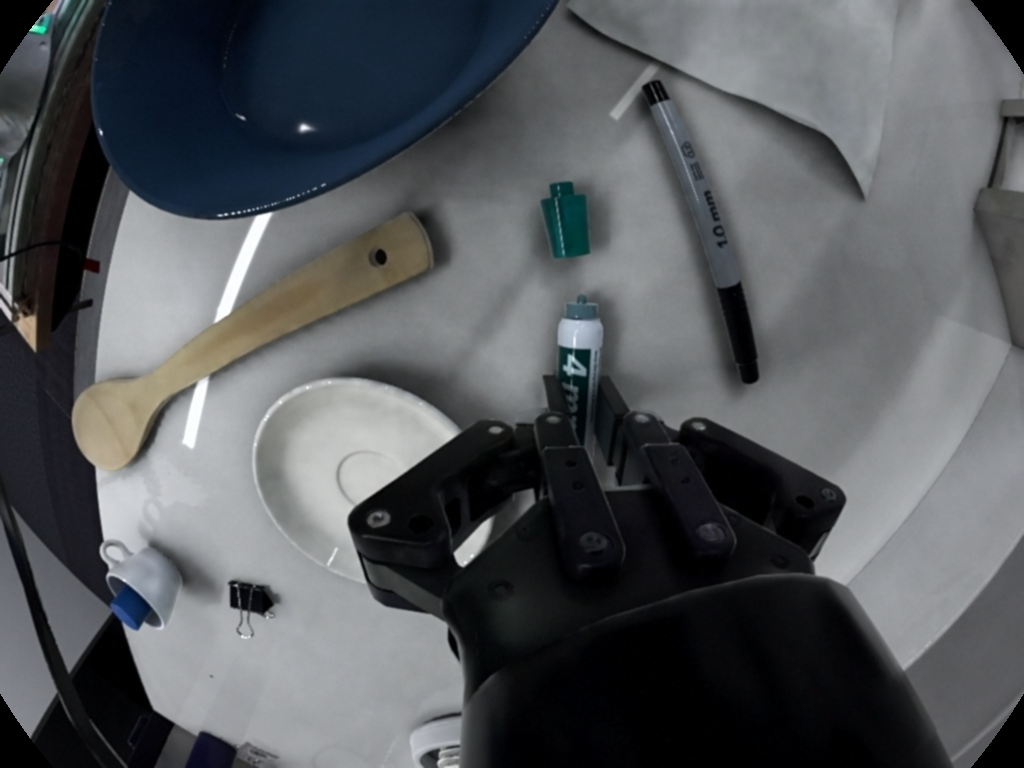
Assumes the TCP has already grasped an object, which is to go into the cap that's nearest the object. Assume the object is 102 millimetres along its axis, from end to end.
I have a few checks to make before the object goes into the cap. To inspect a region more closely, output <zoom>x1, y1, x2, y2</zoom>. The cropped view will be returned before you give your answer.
<zoom>470, 180, 700, 410</zoom>
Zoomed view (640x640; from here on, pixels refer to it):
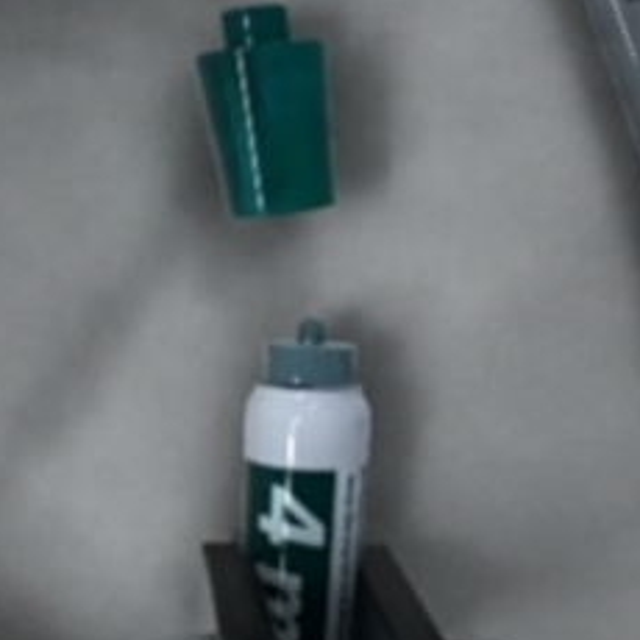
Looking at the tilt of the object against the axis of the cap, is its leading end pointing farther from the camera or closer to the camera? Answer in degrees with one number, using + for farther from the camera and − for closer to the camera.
6
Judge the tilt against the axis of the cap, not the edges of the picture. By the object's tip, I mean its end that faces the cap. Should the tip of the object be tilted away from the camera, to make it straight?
No
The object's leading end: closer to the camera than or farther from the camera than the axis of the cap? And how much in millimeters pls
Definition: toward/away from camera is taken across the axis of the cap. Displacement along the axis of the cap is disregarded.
Unclear from this view: somewhere between 8.0 mm closer and 11.0 mm farther. A closer look or another angle would help.
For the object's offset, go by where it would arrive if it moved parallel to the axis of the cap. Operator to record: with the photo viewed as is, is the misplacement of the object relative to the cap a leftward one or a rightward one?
Rightward
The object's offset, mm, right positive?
2.0 mm
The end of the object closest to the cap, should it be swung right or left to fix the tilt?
It should be swung left.
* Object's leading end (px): (311, 317)
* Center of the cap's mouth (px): (282, 210)
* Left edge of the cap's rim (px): (234, 216)
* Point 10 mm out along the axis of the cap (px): (292, 281)
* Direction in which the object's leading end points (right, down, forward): [0.01, -0.96, -0.28]
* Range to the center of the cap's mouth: 15.9 cm
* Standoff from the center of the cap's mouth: 15.4 mm
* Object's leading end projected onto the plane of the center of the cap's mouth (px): (297, 208)
